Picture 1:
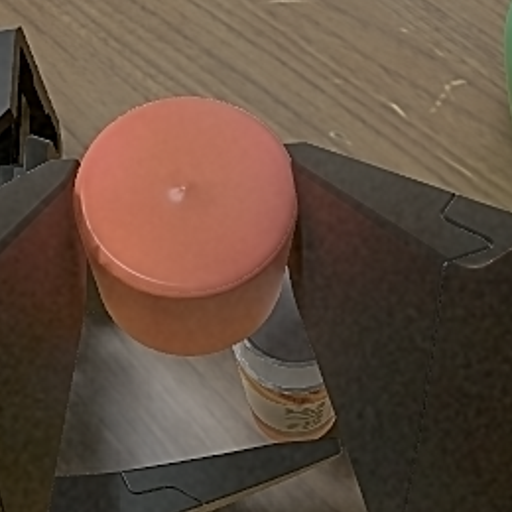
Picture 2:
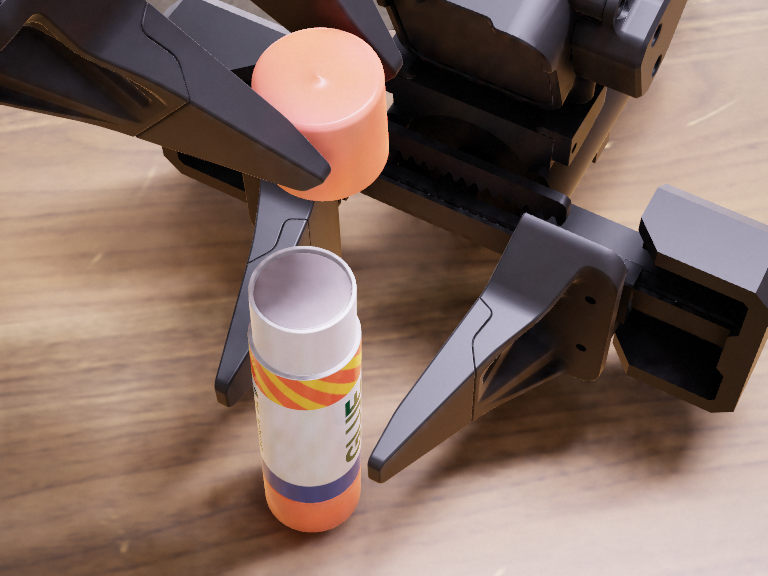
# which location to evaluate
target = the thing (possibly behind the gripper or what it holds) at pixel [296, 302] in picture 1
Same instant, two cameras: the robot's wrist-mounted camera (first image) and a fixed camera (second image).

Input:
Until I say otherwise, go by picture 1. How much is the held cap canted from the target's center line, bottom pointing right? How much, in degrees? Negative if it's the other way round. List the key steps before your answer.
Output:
Bottom at (190, 266)
20 mm back along its center line: (186, 205)
If it were straight, that would be at (169, 208)
The difference has a component of 17.7 px right
At about 8.14 px/mm, that's 17.7 / 8.14 = 2.2 mm
Its top leans asin(2.2 / 20) = 6° that way, so its bottom points left
Answer: -6

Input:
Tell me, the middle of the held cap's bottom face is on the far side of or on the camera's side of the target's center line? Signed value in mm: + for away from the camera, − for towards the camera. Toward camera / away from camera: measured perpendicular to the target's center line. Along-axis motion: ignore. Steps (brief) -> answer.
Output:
Picture 1: bottom at (190, 266), target at (296, 302)
Picture 2: bottom at (325, 148), target at (302, 288)
Let g be the gap along the axis, d the offset away from picture 1's camera, and s the offset to the right in picture 1
s ≈ -16.1 mm
In picture 1 it looks 5.3 mm out along the axis: 0.31 g + 0.93 d + 0.17 s = 5.3
In picture 2 it looks 29.8 mm out along the axis: 0.59 g - 0.4 d - 0.7 s = 29.8
Solving: g = 30.4 mm, d = -1.5 mm
Answer: -1.5
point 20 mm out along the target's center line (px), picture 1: (296, 262)
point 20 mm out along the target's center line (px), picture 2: (299, 233)
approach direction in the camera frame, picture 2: [-0.01, 0.59, 0.81]
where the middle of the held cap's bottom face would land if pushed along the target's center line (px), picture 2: (327, 235)
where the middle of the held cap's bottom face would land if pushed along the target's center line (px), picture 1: (211, 325)
